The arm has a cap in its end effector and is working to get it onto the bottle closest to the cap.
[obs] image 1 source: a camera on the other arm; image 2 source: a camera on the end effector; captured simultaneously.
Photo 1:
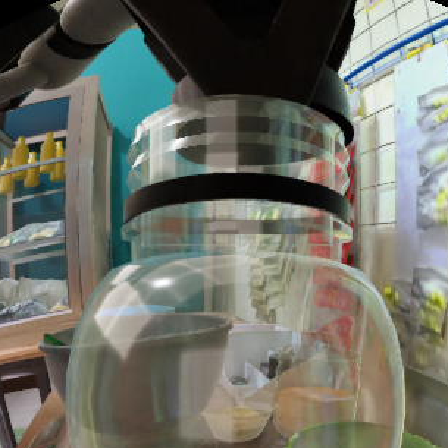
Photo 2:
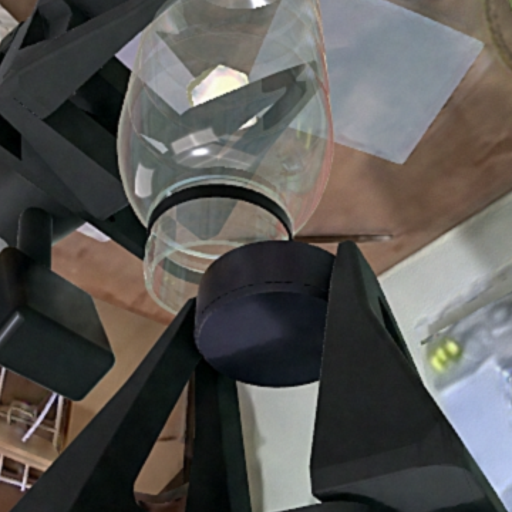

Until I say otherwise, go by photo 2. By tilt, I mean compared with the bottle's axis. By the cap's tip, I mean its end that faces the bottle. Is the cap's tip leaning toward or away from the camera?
It's leaning away from the camera.
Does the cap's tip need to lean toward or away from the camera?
It needs to lean toward the camera.
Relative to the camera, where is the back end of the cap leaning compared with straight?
Toward the camera
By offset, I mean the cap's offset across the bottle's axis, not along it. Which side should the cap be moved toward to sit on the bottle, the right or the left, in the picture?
left
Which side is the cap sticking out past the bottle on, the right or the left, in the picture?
right
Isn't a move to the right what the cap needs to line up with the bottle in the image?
No
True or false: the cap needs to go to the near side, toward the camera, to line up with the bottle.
False
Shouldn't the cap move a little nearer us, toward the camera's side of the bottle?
No
